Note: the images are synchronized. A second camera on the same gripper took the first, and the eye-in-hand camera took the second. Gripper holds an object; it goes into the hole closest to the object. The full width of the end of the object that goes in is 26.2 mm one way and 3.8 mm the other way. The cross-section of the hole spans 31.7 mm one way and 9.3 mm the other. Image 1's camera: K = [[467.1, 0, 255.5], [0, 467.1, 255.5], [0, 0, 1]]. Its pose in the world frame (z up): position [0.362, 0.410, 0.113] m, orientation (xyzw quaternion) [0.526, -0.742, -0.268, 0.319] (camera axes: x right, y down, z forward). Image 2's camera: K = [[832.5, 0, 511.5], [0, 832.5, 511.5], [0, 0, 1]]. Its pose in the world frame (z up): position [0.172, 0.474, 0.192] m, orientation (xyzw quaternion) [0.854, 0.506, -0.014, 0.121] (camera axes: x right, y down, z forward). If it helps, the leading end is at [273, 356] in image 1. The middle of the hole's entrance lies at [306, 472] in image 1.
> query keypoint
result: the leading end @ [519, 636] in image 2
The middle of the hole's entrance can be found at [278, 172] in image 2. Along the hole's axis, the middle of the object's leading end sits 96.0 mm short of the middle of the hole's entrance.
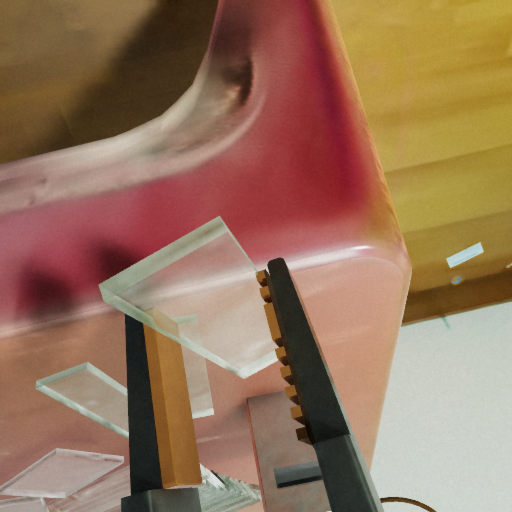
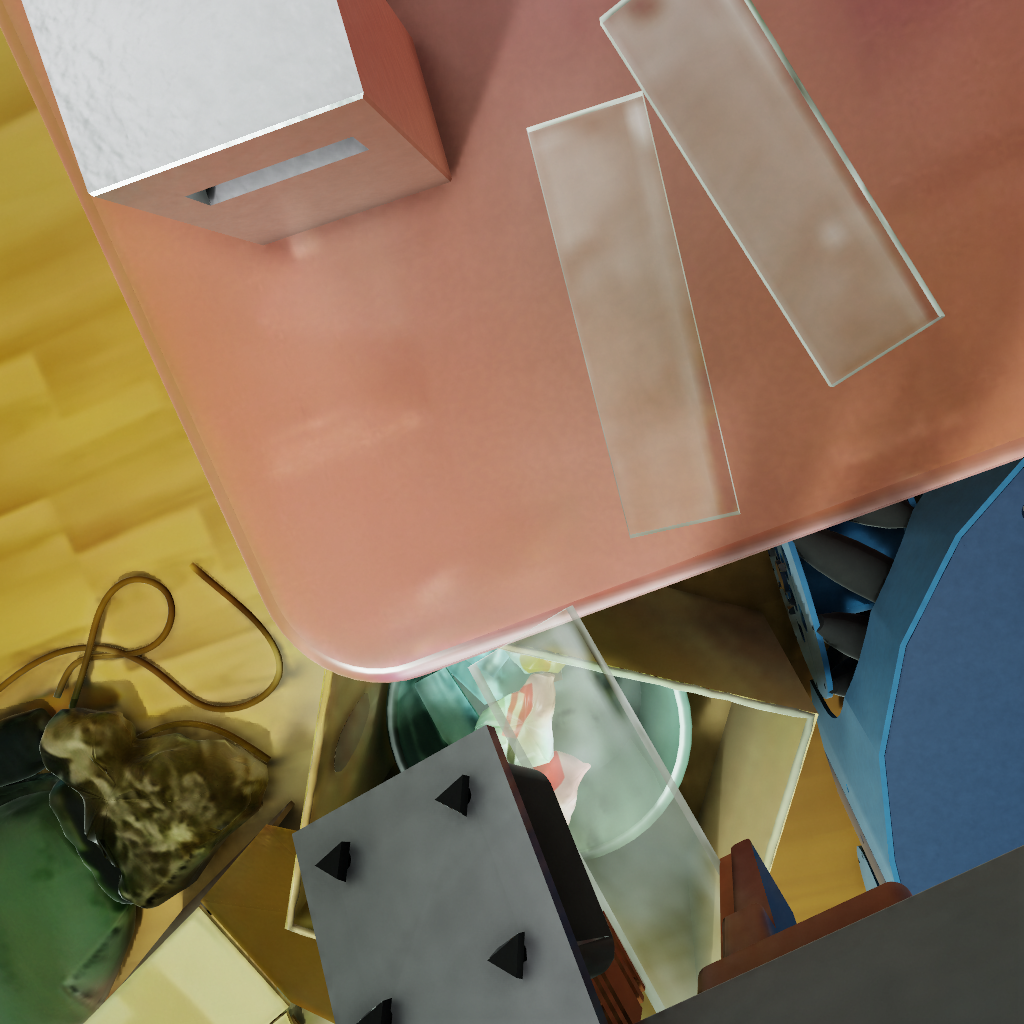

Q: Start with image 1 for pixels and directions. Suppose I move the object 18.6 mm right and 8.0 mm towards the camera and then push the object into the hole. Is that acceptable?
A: Not yet. Tilt the object's back end 11 degrees right and 20 degrees away from the camera, pivoting on its leading end. Twist it 13 degrees clockwise, as seen from its back end. Then make that move, and push it straight in.
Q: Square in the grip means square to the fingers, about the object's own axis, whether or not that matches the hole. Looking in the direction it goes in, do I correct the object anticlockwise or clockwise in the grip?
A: clockwise
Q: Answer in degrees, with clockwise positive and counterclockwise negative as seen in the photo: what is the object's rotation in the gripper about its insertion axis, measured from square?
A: -12°
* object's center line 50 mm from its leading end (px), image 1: [230, 320]
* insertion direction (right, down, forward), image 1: [0.02, 0.66, 0.75]
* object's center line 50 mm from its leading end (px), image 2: [646, 861]
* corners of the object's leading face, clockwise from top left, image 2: [467, 667], [565, 608], [572, 605], [475, 663]
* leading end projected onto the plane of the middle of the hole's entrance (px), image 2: [379, 162]
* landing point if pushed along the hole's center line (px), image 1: [271, 450]
